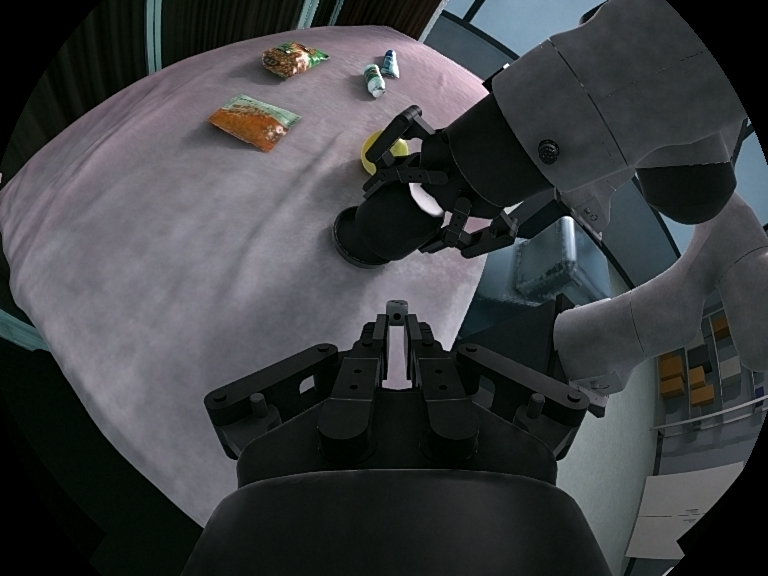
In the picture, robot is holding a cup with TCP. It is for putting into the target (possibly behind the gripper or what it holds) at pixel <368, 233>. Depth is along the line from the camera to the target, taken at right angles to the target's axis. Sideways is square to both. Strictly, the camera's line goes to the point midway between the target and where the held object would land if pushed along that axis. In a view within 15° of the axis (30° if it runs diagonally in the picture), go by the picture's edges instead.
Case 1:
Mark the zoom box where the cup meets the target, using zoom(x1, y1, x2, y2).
zoom(290, 150, 440, 300)
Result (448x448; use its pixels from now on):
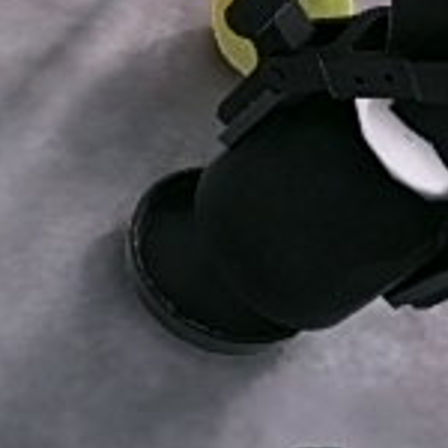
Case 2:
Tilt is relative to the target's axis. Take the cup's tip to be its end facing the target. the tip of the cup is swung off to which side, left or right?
left
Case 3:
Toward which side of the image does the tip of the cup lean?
Left
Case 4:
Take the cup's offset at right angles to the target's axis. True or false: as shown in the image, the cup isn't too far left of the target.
True
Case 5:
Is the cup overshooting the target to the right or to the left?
right
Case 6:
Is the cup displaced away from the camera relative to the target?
No
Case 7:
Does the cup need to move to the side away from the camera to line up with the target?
Yes
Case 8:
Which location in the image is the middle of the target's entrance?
(234, 249)
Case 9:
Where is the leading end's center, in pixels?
(284, 235)
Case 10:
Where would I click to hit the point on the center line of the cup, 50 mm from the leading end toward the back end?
(375, 165)
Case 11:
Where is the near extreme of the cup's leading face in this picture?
(244, 303)
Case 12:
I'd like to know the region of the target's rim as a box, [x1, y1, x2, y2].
[136, 169, 325, 336]
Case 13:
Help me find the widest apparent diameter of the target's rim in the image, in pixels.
200 px
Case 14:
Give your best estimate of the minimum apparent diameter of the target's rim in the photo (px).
156 px
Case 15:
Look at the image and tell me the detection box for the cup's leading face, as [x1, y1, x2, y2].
[195, 147, 363, 330]
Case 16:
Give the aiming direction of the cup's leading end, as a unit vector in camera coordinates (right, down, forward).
[-0.58, 0.31, 0.75]
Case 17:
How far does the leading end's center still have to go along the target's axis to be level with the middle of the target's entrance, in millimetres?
25.0 mm
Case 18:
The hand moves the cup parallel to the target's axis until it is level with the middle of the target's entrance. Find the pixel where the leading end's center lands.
(259, 270)
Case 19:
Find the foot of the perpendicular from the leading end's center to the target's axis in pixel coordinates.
(257, 212)
